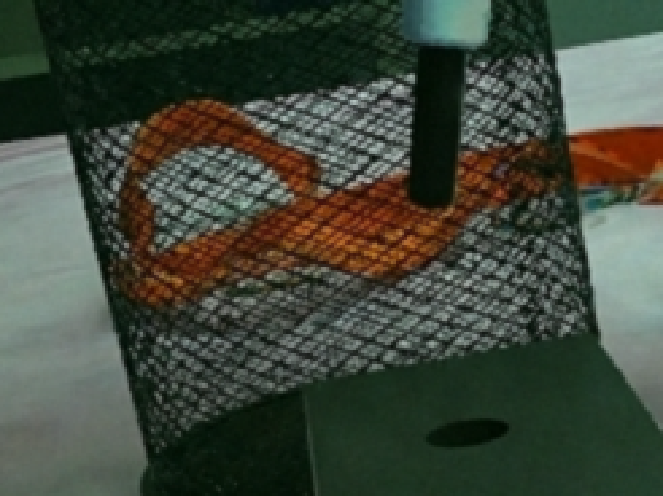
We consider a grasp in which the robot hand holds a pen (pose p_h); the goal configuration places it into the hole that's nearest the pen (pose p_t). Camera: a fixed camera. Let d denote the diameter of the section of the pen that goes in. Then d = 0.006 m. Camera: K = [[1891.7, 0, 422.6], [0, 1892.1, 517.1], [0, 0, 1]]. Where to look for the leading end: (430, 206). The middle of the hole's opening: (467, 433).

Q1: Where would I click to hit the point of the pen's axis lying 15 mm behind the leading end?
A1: (440, 79)
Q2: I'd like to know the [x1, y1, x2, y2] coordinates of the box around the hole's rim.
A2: [425, 418, 509, 447]
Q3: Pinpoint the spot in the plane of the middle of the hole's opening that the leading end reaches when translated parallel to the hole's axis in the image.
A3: (466, 439)
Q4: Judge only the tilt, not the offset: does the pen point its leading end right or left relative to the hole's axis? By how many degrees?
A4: 13° left
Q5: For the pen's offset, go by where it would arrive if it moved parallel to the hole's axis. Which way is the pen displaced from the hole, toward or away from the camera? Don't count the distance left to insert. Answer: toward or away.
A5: toward
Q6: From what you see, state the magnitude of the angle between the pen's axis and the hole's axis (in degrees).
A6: 14
